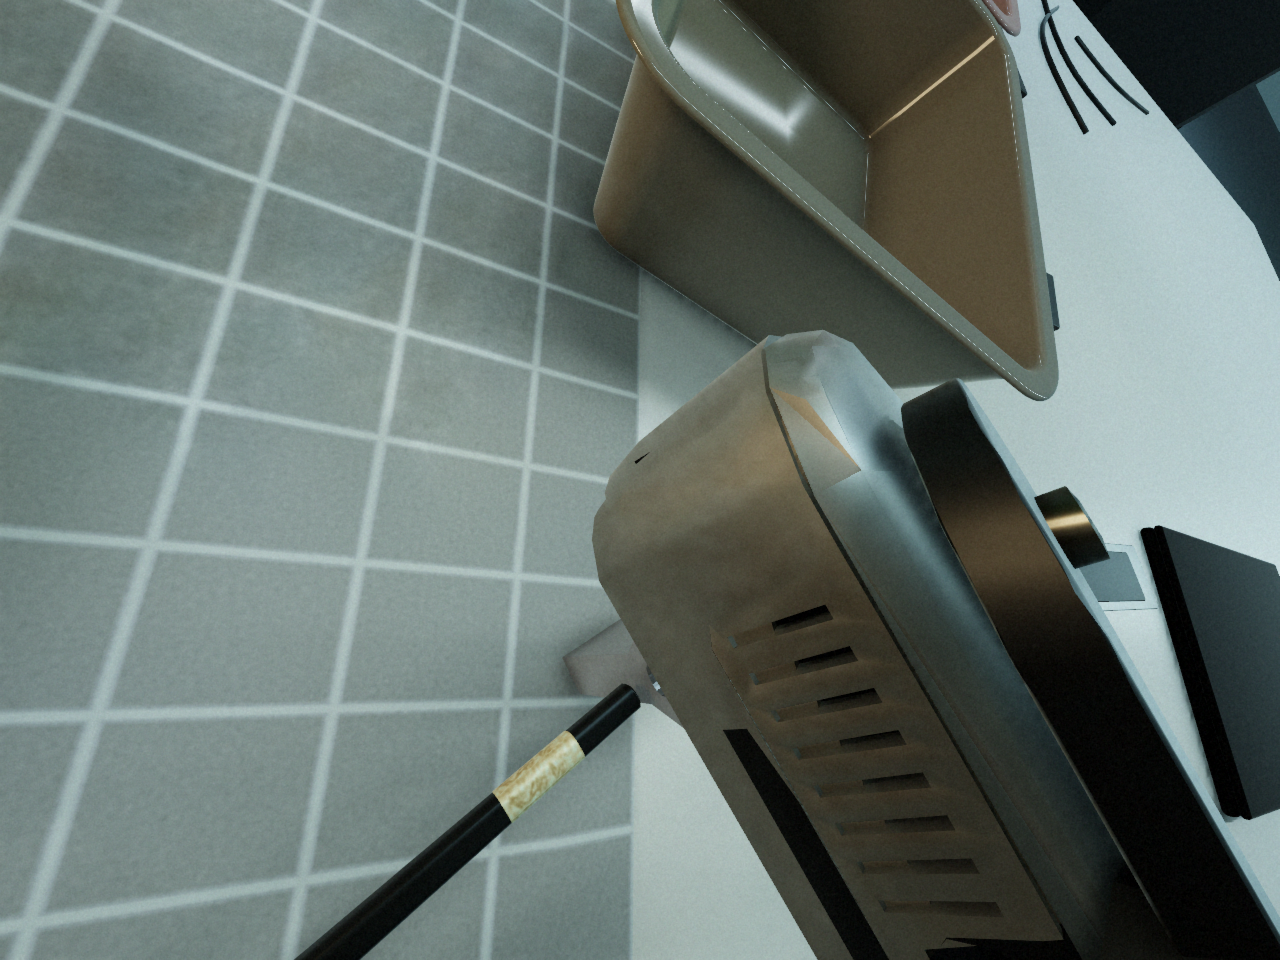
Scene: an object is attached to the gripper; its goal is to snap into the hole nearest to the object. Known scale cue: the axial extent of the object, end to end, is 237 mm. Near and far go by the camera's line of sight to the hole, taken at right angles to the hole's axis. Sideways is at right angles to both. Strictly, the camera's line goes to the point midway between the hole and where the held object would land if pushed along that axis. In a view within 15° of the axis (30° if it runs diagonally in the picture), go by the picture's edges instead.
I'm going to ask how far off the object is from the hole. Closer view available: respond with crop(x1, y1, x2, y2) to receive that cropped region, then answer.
crop(550, 600, 710, 760)
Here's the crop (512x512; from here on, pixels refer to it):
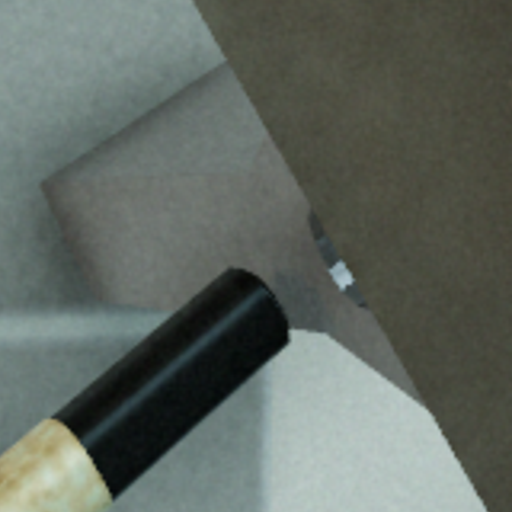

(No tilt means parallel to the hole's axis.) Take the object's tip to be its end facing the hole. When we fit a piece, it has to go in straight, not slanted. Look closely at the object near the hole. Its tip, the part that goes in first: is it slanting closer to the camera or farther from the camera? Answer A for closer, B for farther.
A

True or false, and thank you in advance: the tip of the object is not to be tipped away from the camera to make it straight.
False

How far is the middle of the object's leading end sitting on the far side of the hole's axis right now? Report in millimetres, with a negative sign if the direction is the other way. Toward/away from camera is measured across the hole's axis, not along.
9.1

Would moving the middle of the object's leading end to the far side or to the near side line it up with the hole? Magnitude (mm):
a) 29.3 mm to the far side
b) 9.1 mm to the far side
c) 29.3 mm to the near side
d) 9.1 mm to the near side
d

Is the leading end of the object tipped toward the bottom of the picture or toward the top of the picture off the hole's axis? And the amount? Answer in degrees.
Up, 3 deg

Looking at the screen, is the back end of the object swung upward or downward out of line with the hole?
downward

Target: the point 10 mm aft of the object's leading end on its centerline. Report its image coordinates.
(169,382)

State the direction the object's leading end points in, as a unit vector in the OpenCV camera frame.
[0.73, -0.44, 0.51]

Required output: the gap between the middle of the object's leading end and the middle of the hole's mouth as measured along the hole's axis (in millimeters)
4.3 mm

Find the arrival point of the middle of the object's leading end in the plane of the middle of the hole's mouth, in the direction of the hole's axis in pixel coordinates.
(302,270)

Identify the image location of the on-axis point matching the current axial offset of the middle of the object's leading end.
(314,289)
